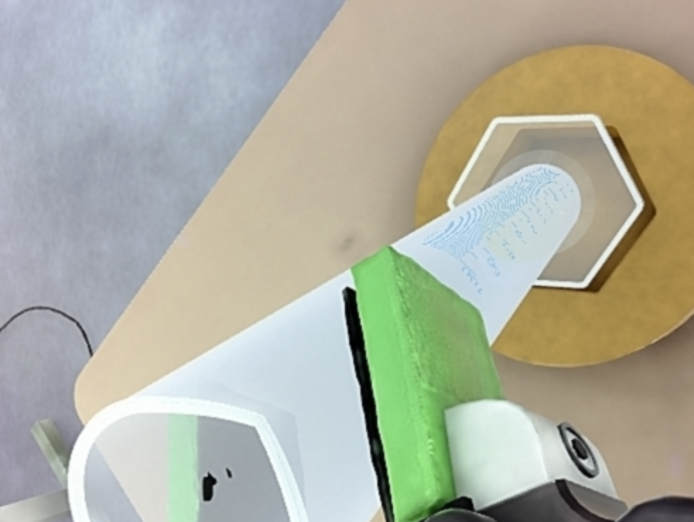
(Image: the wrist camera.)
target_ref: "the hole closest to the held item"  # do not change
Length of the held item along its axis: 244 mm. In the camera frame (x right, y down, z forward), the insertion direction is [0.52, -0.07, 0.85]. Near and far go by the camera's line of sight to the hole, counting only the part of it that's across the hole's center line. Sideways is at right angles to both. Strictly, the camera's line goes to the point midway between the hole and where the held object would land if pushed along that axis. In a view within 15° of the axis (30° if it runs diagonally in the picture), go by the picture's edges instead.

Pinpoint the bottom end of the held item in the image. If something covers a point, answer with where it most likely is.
(541, 202)
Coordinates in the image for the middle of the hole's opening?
(557, 209)
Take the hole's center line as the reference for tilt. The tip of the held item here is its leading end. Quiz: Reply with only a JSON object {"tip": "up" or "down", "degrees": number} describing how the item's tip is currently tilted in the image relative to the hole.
{"tip": "up", "degrees": 11}
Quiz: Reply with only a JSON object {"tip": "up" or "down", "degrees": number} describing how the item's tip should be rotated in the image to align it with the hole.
{"tip": "down", "degrees": 11}
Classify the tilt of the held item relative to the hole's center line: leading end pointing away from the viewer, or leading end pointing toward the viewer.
Away
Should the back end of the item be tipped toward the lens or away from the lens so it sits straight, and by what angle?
Away from the lens, 12°
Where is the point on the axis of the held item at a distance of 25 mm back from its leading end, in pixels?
(530, 212)
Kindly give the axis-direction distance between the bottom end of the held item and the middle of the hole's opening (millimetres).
20.2
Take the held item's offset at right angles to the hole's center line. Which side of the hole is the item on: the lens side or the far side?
the far side
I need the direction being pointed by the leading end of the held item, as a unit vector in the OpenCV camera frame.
[0.40, -0.32, 0.86]
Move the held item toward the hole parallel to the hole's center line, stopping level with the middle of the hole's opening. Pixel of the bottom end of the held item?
(554, 207)
